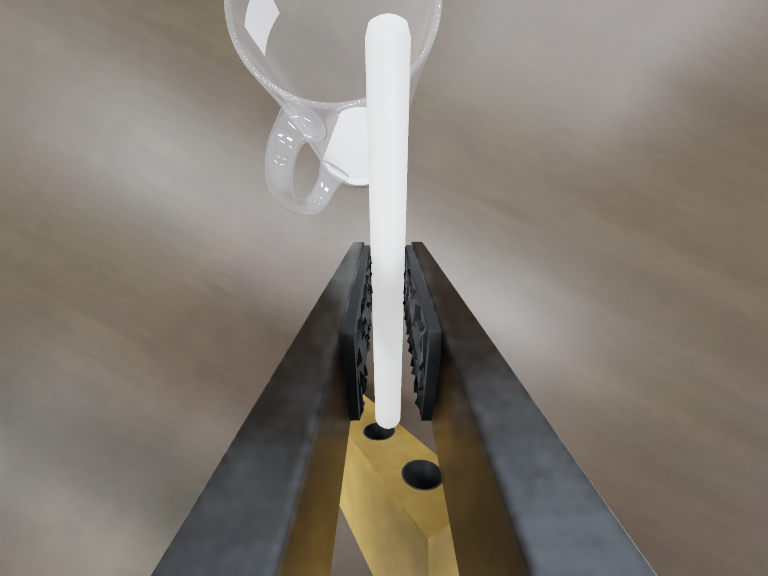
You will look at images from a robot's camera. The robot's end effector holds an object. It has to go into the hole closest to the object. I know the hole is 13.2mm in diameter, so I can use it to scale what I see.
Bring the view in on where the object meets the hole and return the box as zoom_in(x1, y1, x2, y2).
zoom_in(320, 310, 480, 470)
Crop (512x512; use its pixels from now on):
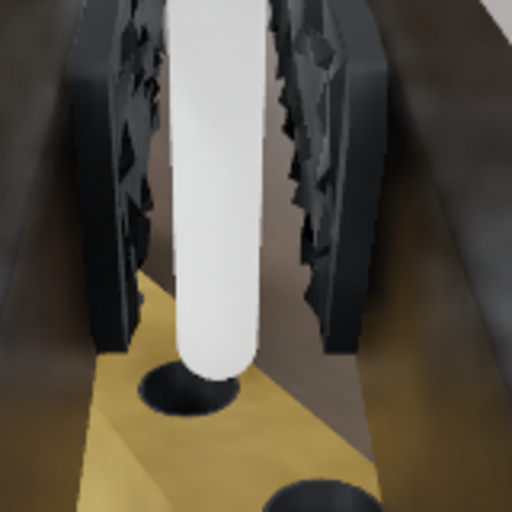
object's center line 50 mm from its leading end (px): (217, 58)

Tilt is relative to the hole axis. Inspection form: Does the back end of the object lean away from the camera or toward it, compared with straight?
The back end leans 25° toward the camera.

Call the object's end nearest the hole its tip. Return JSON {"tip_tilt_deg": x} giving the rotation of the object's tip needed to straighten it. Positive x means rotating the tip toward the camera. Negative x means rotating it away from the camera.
{"tip_tilt_deg": 25}
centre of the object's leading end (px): (217, 346)

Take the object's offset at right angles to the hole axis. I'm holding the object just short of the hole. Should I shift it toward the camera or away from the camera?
I should shift it toward the camera.

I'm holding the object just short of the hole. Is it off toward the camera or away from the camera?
It's off away from the camera.
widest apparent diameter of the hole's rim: 93 px
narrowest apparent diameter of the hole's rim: 53 px
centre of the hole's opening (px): (188, 386)
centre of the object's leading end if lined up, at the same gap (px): (188, 354)
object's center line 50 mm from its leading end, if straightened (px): (211, 0)
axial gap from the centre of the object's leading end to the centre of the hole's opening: 4.5 mm
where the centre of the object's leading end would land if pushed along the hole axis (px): (217, 377)
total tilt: 25°
